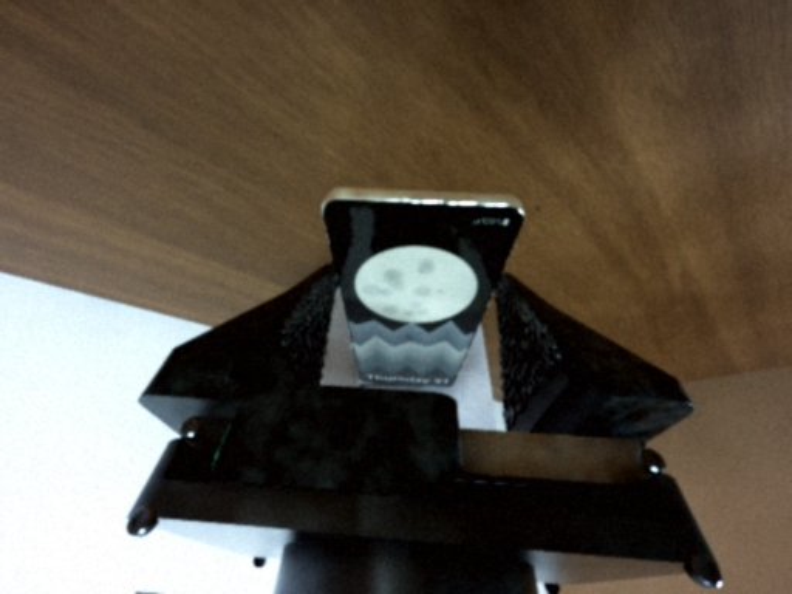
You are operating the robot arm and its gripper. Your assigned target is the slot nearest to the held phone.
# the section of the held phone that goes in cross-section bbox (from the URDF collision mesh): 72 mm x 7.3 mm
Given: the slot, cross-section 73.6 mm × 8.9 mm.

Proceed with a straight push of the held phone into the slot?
No. Swing the held phone's tail end 6 deg toward the camera, pivoting on its leading end. Roll it 3 deg counterclockwise, as seen from its tail end. Move the held phone 1.6 mm left. Then push it straight in.
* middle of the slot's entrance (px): (404, 380)
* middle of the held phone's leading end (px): (406, 380)
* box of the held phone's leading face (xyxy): [363, 373, 448, 388]
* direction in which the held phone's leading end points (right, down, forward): [-0.01, 0.60, 0.80]
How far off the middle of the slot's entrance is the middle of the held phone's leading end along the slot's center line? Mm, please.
Hard to tell at this size: probably 0 to 13 mm. A closer look would settle it.
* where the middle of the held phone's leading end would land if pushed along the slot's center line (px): (406, 380)
